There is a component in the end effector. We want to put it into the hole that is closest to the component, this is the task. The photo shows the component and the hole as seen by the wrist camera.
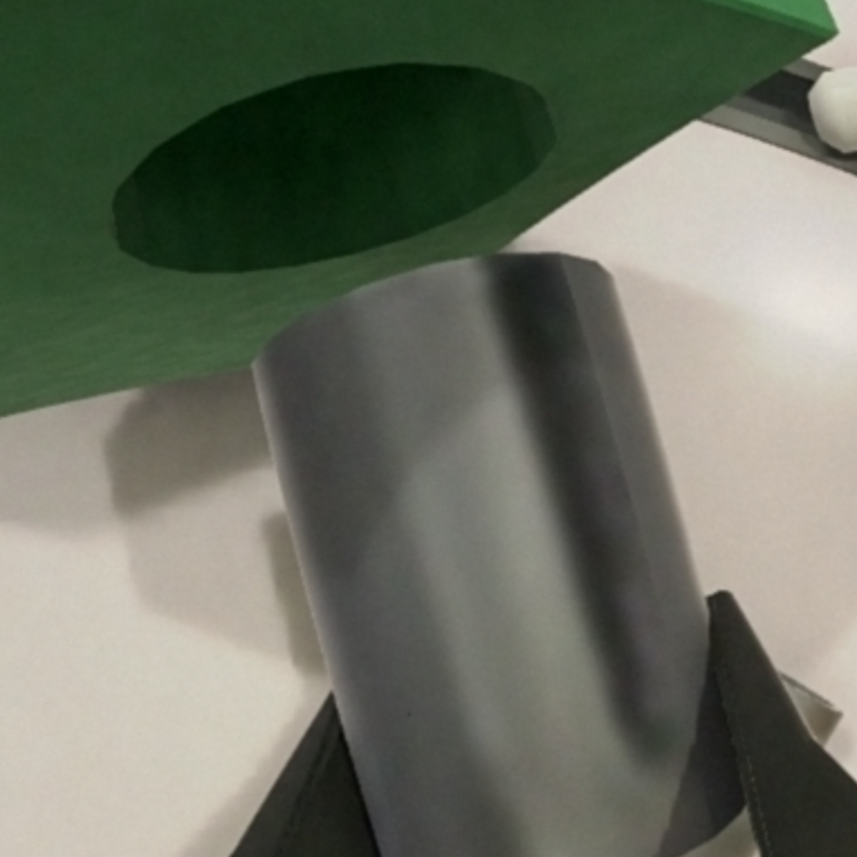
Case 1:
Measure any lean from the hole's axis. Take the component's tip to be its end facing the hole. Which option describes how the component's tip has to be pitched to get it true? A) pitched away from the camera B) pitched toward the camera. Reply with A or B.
B
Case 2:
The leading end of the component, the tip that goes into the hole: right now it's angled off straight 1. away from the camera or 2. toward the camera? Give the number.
1
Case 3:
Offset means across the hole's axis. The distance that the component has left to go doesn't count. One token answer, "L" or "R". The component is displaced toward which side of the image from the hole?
R
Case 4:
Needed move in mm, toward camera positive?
10.0 mm
